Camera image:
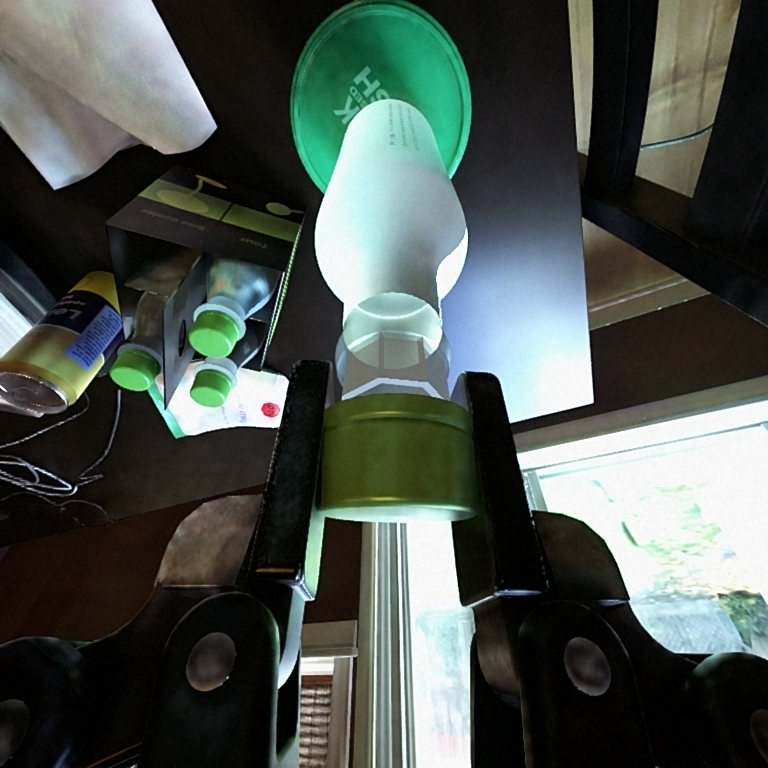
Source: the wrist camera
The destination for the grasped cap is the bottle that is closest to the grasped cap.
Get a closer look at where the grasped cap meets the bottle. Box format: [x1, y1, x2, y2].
[270, 260, 540, 530]
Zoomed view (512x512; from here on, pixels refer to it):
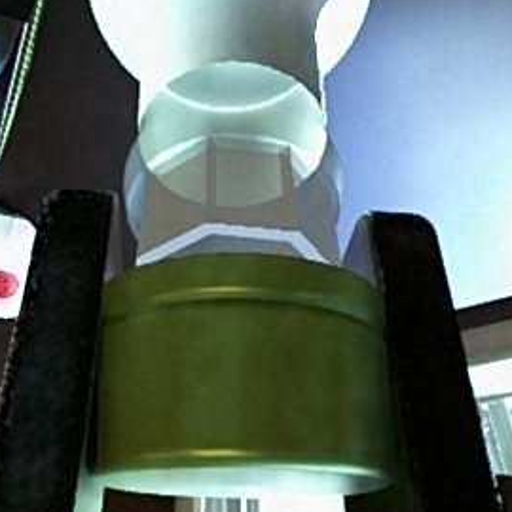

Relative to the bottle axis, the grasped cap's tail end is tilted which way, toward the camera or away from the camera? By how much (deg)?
Away, 16°

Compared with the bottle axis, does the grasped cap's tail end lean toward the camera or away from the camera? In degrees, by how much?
Away, 16°

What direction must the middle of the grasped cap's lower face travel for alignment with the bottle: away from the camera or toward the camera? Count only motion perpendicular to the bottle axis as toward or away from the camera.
Away

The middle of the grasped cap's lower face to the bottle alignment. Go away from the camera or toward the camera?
Away

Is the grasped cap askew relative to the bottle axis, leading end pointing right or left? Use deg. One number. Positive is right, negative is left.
+1

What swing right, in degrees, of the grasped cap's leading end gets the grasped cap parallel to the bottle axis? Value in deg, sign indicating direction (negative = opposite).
-1
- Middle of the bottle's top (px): (234, 294)
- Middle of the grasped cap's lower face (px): (238, 309)
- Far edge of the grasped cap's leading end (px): (239, 349)
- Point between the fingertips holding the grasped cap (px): (235, 251)
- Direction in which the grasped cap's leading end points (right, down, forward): [0.02, -0.90, 0.43]
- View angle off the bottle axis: 53°
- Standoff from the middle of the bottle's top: 3.9 mm
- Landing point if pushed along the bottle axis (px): (237, 277)
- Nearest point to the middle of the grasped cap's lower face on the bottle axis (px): (235, 326)
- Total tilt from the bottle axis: 16°
